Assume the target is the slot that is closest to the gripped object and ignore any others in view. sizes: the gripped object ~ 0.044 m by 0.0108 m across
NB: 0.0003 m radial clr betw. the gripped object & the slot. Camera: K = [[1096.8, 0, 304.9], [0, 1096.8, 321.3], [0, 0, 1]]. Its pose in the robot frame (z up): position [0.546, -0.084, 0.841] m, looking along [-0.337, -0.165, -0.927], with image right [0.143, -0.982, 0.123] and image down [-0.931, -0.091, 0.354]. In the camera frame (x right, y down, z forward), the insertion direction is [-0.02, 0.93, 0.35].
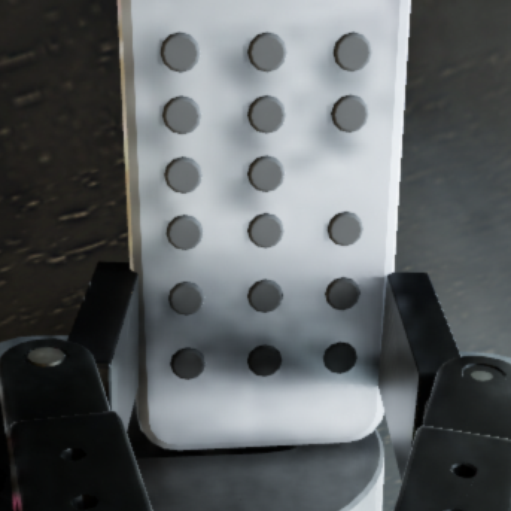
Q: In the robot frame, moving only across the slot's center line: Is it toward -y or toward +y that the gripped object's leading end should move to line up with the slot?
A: +y

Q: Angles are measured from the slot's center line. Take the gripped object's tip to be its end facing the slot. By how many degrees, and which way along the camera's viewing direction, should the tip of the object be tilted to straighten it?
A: 4.1° toward the camera

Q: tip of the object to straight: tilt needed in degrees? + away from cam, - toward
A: -4.1°

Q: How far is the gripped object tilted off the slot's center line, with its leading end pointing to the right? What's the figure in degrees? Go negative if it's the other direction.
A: 0.2

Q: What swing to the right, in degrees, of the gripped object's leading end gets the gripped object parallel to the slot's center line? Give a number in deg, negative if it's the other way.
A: -0.2

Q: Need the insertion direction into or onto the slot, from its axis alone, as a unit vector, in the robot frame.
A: [-0.99, -0.12, 0.00]

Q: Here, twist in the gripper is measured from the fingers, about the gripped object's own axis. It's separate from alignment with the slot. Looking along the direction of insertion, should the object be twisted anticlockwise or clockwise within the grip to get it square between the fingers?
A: clockwise

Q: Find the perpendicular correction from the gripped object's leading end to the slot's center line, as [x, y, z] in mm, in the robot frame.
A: [-2.0, 15.7, -0.9]

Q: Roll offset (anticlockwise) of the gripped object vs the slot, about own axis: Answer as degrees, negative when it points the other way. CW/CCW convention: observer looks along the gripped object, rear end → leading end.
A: 0.3

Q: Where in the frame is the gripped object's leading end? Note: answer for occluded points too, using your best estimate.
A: [261, 436]

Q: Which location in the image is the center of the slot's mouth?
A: [173, 442]

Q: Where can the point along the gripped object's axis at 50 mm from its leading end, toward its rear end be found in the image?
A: [263, 170]

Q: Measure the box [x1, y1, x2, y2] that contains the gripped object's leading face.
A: [154, 419, 365, 454]

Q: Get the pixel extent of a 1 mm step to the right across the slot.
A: 5.6

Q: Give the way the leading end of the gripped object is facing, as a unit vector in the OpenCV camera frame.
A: [-0.02, 0.91, 0.42]

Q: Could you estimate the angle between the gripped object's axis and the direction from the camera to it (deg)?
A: 59.1°

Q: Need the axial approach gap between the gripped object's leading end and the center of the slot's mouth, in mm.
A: 0.9 mm

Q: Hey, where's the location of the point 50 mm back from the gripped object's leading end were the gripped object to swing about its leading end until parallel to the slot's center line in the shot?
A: [263, 164]
